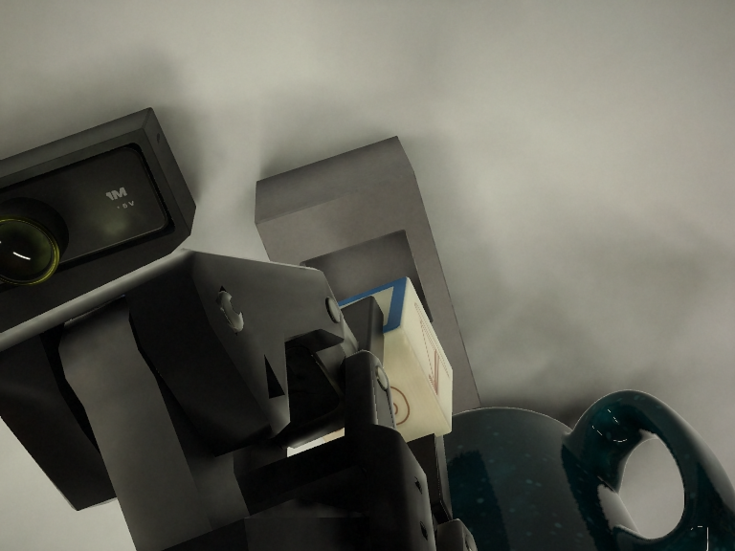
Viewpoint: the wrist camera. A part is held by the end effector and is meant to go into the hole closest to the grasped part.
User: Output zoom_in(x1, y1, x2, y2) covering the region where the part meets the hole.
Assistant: zoom_in(230, 140, 550, 460)
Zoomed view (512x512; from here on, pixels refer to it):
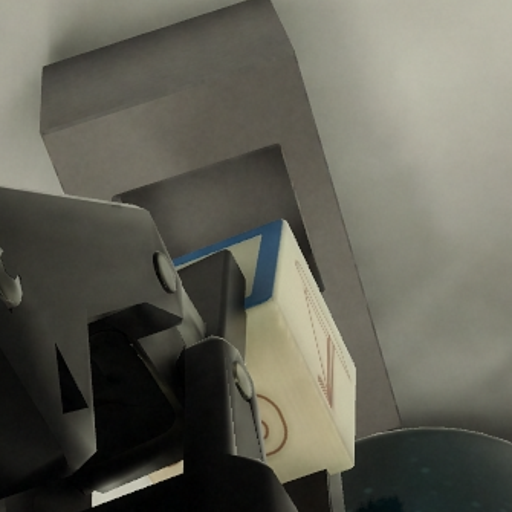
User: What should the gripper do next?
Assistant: Swing the part's tail end 11 deg to the right and 6 deg further from the camera, pivoting on its leading end. Twist it 8 deg clockwise, as seen from its tail end. Then push it straight in.
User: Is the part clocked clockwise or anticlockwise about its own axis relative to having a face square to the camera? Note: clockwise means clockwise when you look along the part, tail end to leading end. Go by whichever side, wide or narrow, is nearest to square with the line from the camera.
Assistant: anticlockwise
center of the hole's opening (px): (220, 245)
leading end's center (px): (239, 323)
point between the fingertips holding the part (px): (226, 379)
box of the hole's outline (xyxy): [109, 141, 326, 342]
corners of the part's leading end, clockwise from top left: (121, 277), (285, 215), (357, 368), (197, 423)
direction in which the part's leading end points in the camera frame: [0.10, -0.39, 0.92]
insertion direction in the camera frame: [-0.11, -0.44, 0.89]
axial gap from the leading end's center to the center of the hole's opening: 27 mm
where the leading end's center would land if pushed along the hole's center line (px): (222, 248)
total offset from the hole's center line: 1 mm
